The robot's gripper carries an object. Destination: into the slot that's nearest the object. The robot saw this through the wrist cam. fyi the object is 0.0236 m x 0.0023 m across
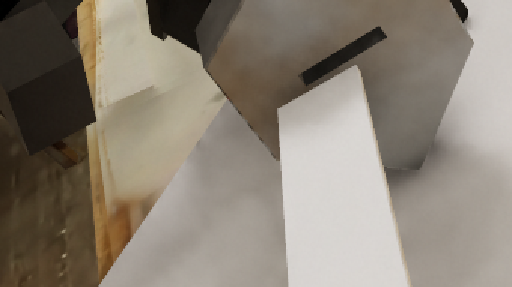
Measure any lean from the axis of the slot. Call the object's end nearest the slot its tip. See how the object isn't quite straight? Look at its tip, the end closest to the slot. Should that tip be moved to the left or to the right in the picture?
Left

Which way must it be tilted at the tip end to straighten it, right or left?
left

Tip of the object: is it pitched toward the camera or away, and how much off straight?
Away, 10.7°

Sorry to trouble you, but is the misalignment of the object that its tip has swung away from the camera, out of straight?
Yes

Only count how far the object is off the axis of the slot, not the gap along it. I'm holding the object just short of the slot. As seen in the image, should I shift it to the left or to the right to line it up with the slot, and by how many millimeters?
To the right, 9 mm
